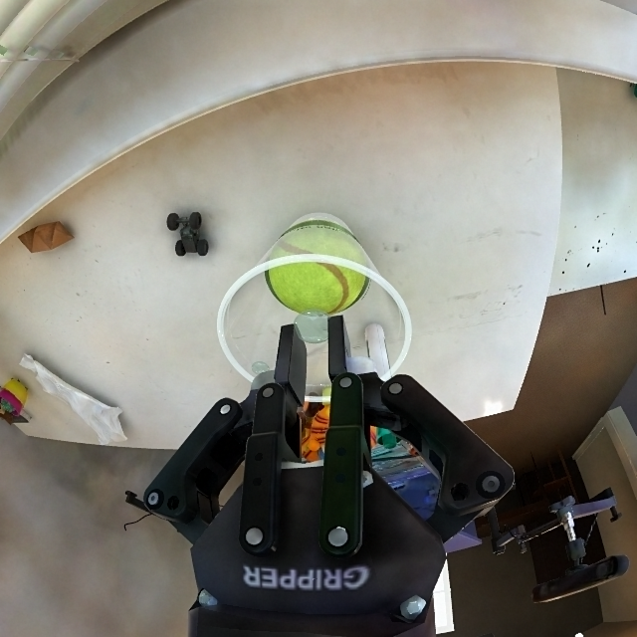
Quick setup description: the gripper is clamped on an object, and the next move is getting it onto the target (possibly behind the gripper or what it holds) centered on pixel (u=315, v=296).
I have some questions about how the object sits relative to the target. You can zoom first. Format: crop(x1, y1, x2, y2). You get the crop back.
crop(260, 250, 370, 360)
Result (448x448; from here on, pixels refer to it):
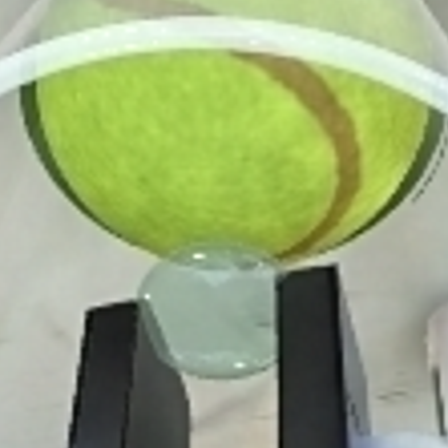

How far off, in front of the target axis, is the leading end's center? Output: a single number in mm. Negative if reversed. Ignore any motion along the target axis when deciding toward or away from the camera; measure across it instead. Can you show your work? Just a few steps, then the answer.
Leading end at [220, 296], target at [227, 188]
Gap along the axis ≈ 28.9 mm
Pushed straight on, it lands at [228, 165]
Its miss has a component of 22.6 px toward the viewer
Scale that way ≈ 5.78 px/mm
Offset = 22.6 / 5.78 = 3.9 mm
Answer: 3.9
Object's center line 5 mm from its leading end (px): [219, 324]
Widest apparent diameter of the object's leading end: 161 px
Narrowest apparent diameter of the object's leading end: 121 px
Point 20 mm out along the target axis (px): [222, 275]
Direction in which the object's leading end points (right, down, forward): [0.02, -0.65, 0.76]
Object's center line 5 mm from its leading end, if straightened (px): [218, 323]
